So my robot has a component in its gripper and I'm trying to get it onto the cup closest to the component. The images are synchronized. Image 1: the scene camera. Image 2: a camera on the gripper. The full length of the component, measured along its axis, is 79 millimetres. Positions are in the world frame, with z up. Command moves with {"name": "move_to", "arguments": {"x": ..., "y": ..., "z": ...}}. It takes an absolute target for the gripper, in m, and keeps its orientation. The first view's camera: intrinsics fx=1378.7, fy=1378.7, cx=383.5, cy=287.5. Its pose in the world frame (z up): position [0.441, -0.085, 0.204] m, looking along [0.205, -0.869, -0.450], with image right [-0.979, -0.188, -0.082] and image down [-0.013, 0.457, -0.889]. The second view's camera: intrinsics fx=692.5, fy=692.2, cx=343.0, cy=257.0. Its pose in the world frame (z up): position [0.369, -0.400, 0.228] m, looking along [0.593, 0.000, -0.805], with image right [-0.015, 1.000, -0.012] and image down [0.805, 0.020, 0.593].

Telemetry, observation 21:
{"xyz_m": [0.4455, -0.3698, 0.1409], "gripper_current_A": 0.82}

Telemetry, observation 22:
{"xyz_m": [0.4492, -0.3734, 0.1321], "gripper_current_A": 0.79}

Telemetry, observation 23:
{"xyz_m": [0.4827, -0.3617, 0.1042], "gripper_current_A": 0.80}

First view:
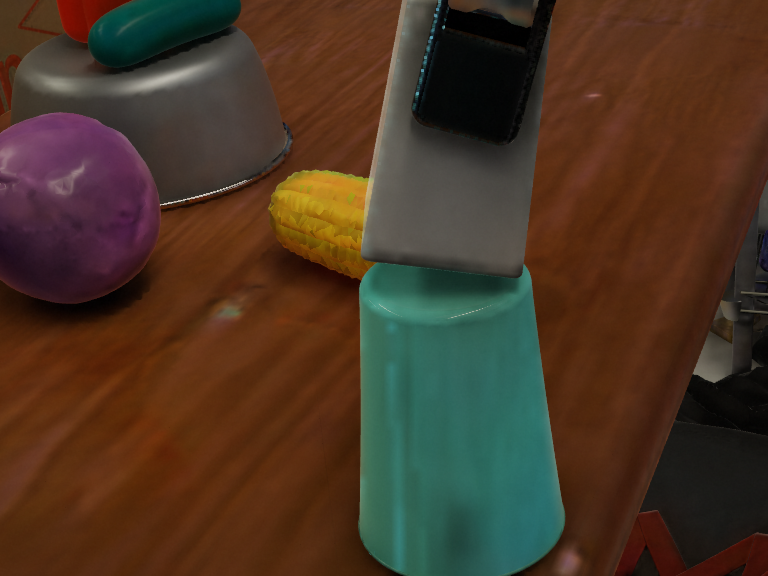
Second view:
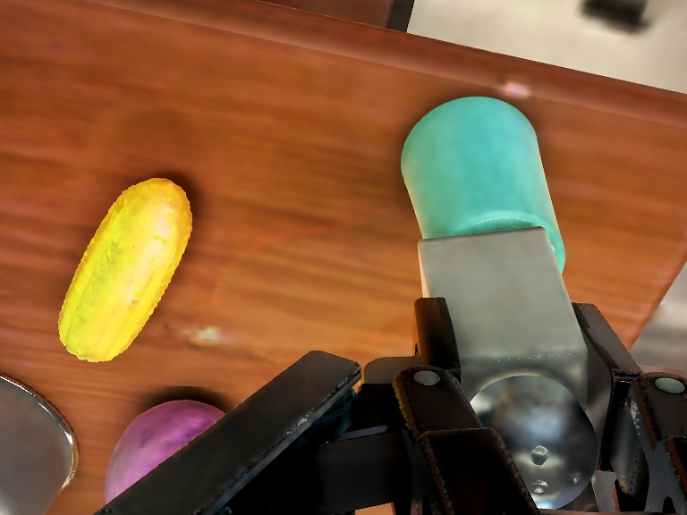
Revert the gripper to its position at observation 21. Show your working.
Now at [0.4827, -0.3617, 0.1042]
Move by [-0.0372, -0.0081, 0.0367]
x: 0.4827 - 0.0372 = 0.4455
y: -0.3617 - 0.0081 = -0.3698
z: 0.1042 + 0.0367 = 0.1409
Answer: {"name": "move_to", "arguments": {"x": 0.4455, "y": -0.3698, "z": 0.1409}}
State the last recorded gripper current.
0.80 A
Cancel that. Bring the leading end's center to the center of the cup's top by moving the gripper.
{"name": "move_to", "arguments": {"x": 0.4813, "y": -0.3563, "z": 0.0977}}
